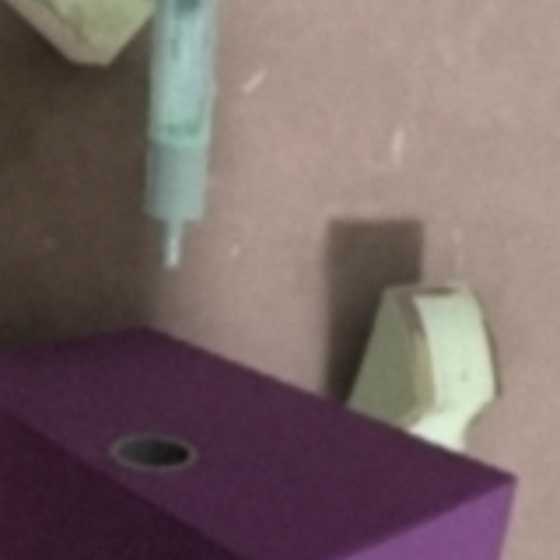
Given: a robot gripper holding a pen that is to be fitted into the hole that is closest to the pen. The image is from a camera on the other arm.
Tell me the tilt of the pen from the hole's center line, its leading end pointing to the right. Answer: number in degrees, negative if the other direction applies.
-2

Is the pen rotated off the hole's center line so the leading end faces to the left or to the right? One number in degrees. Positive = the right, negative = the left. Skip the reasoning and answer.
-2

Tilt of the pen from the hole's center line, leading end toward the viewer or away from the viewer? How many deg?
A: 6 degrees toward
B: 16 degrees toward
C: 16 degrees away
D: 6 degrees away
D

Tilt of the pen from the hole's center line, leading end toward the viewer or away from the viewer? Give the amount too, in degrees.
away, 6 degrees

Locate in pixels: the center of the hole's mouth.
(153, 452)

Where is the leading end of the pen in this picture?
(169, 267)

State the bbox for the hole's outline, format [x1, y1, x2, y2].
[117, 438, 190, 467]

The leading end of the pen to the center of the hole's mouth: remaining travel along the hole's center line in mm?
25.3 mm

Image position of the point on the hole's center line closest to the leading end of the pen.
(167, 267)

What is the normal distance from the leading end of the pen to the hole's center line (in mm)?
0.2 mm
